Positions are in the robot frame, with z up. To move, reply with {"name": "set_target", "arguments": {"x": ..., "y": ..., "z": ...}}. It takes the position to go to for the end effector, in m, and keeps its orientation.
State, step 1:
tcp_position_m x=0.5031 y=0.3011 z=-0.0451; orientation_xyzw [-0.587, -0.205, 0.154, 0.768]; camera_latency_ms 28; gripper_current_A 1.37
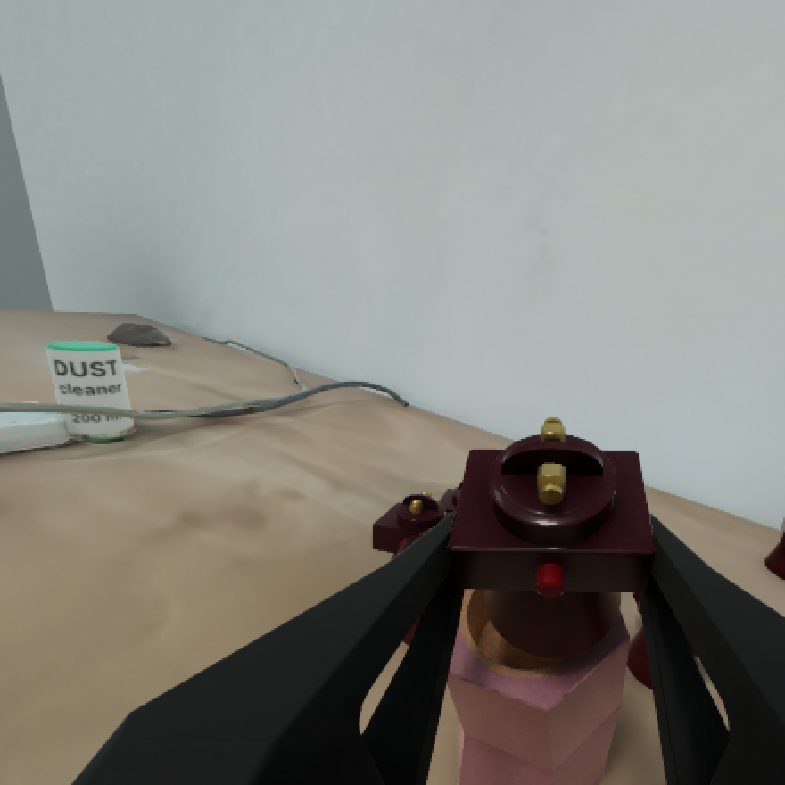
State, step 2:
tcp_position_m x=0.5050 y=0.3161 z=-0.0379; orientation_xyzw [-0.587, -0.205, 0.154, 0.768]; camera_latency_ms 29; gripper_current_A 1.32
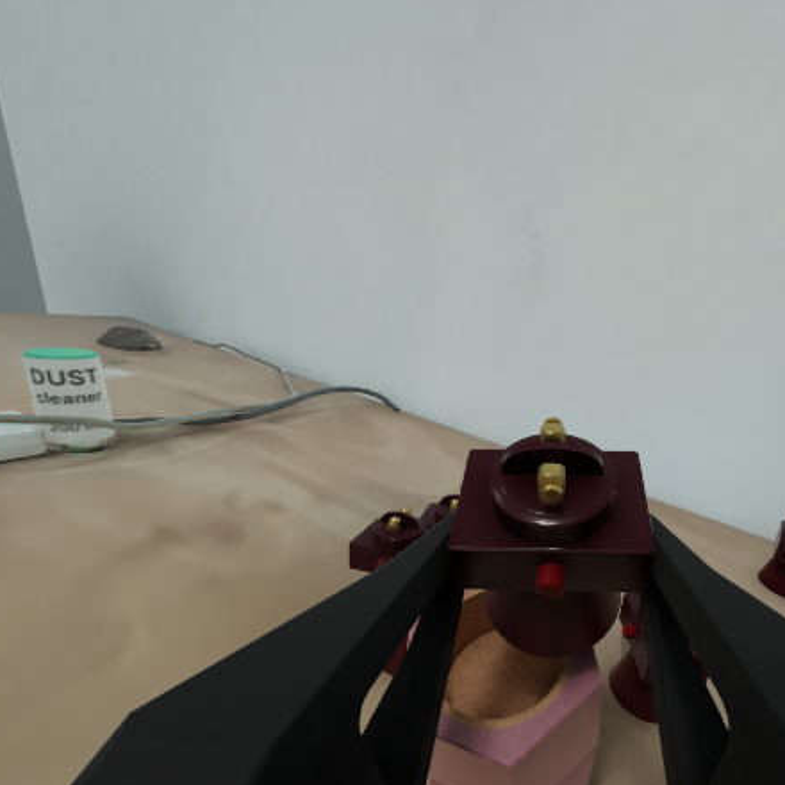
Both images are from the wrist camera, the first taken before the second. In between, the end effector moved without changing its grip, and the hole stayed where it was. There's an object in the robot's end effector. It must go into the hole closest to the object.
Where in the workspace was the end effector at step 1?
x=0.5031 y=0.3011 z=-0.0451
